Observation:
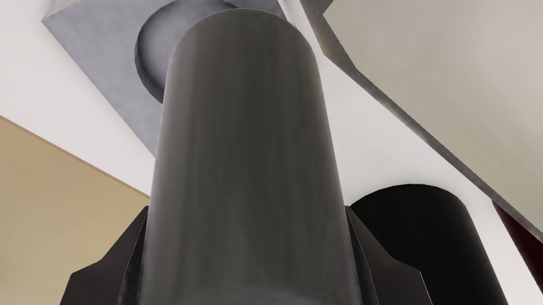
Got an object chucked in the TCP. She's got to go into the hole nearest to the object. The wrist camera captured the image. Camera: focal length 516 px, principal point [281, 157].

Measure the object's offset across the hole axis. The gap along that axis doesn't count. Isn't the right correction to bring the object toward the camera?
No

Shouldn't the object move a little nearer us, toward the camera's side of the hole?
No

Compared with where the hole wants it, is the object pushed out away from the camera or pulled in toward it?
Pulled in

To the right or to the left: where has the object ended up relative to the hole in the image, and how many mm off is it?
To the right, 18 mm
